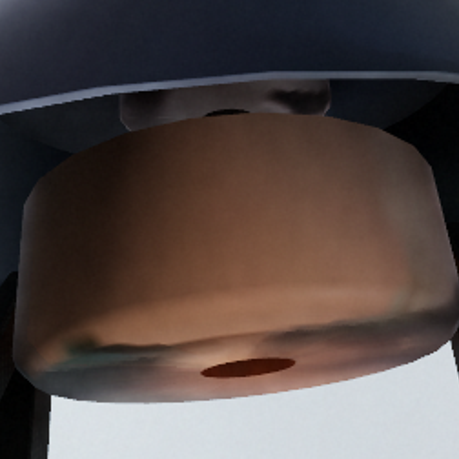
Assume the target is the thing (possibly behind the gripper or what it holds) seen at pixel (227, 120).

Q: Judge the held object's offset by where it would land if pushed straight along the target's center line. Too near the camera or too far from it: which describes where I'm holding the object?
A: Too near the camera.
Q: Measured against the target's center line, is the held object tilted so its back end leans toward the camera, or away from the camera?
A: Toward
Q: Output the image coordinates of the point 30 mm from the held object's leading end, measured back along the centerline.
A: (246, 348)
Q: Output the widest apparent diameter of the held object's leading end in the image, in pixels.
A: 409 px
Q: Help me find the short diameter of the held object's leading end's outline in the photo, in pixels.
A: 163 px
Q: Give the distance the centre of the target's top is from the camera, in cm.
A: 16.6 cm
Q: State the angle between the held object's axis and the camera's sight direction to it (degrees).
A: 67°
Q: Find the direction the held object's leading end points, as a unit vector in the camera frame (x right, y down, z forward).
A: [-0.12, -0.88, 0.46]
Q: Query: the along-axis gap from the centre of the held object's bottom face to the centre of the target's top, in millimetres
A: 27.5 mm
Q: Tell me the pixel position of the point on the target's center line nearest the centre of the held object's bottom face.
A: (236, 224)
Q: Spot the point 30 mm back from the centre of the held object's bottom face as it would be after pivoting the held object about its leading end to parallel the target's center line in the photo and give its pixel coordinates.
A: (246, 351)
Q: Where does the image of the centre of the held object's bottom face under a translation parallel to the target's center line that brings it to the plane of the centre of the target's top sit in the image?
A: (226, 109)
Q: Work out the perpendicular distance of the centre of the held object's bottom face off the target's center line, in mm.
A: 6.8 mm
